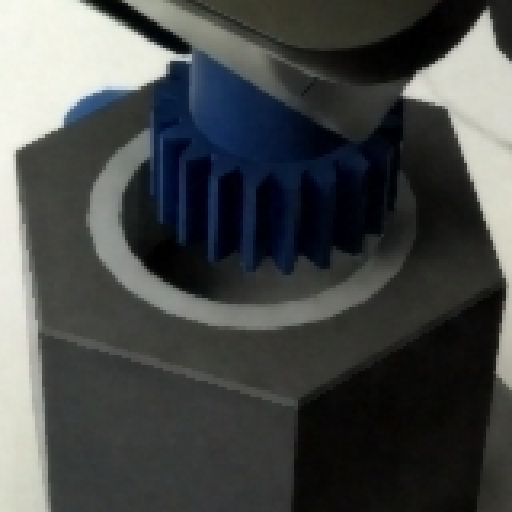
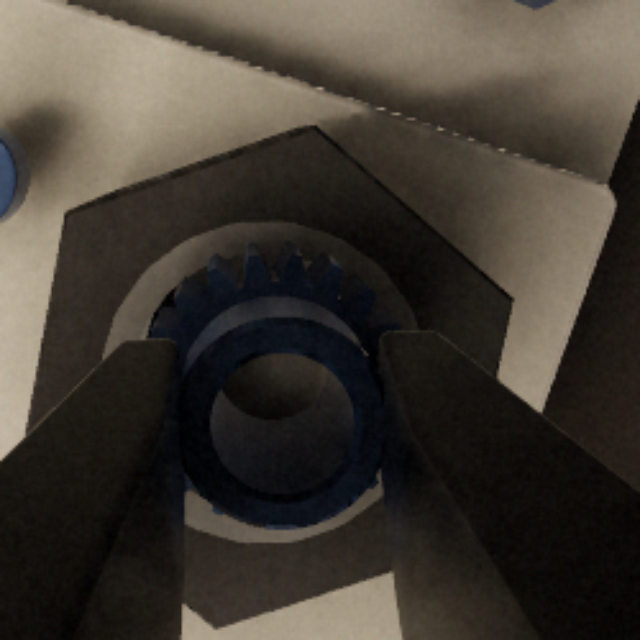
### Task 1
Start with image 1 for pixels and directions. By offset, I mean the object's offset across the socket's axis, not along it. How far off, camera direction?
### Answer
1.4 mm too far from the camera.
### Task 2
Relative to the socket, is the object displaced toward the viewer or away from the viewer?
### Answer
Away from the viewer
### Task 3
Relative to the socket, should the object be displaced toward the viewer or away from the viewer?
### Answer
Toward the viewer
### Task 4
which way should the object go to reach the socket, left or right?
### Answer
left
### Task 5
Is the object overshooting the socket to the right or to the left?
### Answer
right
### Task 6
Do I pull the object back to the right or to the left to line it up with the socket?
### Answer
left
